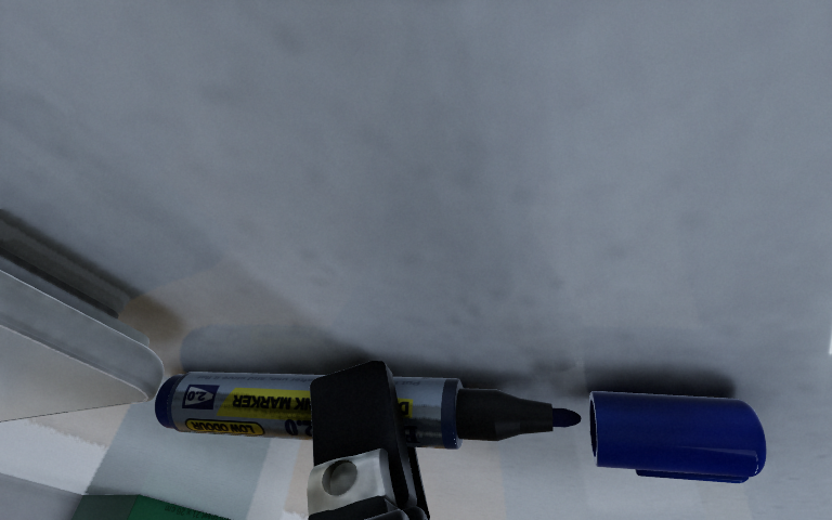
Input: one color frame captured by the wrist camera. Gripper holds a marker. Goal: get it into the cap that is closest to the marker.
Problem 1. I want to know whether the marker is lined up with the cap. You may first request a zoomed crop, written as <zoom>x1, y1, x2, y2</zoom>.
<zoom>460, 310, 640, 490</zoom>
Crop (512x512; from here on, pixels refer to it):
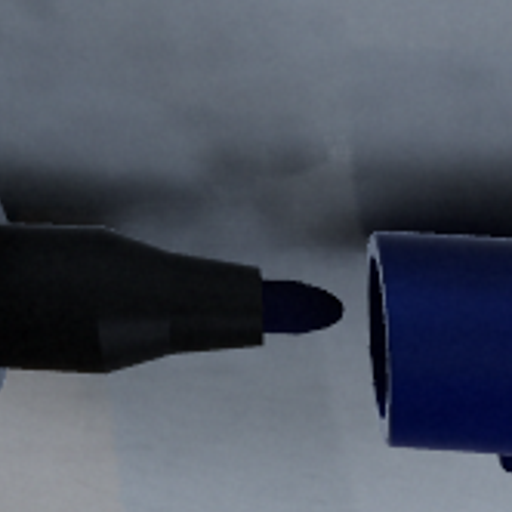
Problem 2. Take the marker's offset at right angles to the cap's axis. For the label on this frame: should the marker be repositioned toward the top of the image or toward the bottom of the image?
Bottom
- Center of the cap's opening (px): (377, 336)
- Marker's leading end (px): (344, 309)
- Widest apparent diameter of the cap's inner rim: 165 px
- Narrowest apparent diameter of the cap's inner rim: 16 px
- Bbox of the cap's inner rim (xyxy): [368, 254, 387, 419]
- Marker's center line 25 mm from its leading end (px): (61, 297)
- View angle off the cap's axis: 84 degrees
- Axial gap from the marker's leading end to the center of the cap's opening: 2.7 mm
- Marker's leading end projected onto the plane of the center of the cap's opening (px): (376, 311)
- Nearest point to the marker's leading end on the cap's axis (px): (345, 334)
